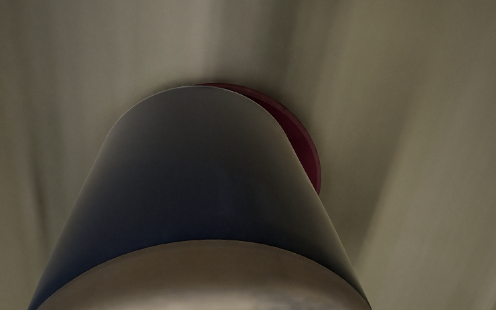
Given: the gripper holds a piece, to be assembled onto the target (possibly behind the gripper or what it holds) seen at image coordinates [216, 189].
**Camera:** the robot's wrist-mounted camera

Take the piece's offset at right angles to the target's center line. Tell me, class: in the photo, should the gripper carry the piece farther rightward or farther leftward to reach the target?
It should carry it farther rightward.

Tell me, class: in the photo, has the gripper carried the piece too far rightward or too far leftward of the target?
It has carried it too far leftward.

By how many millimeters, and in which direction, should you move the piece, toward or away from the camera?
9 mm away from the camera

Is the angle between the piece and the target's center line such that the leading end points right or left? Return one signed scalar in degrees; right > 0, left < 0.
-1

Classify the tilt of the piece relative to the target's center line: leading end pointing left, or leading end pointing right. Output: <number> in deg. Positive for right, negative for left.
-1

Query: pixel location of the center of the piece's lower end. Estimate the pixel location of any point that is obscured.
(198, 182)

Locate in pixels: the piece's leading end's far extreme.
(200, 260)

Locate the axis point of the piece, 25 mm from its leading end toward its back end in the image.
(199, 217)

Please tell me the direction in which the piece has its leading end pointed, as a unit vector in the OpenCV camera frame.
[-0.10, -0.43, 0.90]

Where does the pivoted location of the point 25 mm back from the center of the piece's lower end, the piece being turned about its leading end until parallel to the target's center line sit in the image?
(197, 218)

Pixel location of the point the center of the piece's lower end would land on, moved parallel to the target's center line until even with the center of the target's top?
(198, 170)
